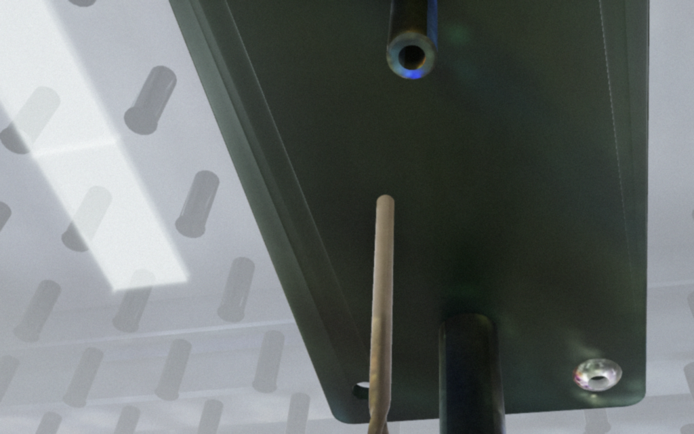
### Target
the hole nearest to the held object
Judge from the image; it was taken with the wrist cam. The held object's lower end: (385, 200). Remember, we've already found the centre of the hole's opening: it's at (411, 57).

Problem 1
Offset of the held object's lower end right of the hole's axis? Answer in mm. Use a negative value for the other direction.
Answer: -2.1

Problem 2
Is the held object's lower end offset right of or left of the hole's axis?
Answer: left

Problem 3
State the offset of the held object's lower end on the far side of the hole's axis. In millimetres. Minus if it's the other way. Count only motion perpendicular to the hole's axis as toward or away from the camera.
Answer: 5.3

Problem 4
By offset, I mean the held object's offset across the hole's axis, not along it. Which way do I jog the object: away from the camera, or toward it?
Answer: toward

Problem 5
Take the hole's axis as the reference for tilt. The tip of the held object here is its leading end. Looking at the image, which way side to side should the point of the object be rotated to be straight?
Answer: Right

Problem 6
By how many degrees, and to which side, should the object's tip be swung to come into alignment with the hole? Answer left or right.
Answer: 2 degrees, right

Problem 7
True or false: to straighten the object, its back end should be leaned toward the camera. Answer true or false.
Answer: true

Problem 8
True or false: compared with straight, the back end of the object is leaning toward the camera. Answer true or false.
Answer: false
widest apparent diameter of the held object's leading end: 17 px
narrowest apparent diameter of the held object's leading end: 13 px
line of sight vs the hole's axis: 29 degrees
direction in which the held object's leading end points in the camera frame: [0.05, -0.69, 0.73]
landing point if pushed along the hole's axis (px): (393, 91)
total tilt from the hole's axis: 4 degrees
